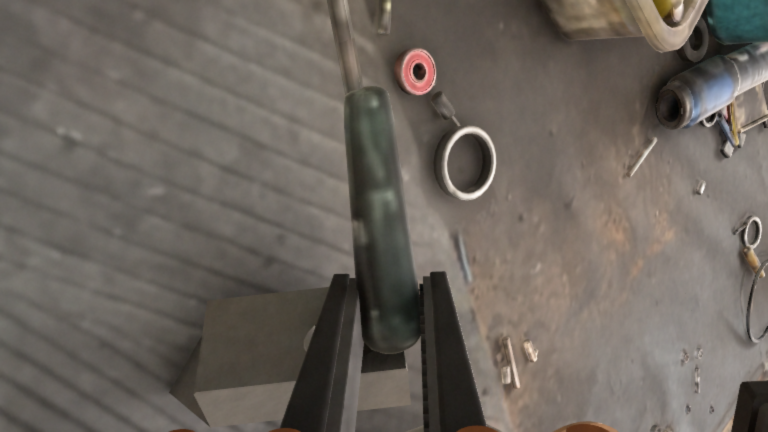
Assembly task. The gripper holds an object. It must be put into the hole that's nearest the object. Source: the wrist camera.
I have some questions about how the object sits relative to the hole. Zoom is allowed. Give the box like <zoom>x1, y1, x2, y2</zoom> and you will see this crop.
<zoom>180, 52, 560, 432</zoom>
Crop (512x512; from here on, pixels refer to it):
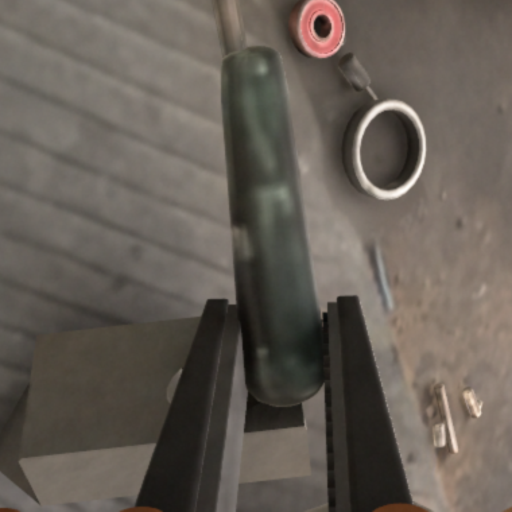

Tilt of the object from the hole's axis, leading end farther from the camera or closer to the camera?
closer

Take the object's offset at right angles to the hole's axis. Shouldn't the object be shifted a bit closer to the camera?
No

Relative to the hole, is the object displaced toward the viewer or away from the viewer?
Toward the viewer
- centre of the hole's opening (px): (219, 384)
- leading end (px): (288, 400)
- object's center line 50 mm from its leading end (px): (258, 179)
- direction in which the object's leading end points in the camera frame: [0.12, 0.91, 0.40]
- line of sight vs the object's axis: 55 deg
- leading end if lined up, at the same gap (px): (218, 379)
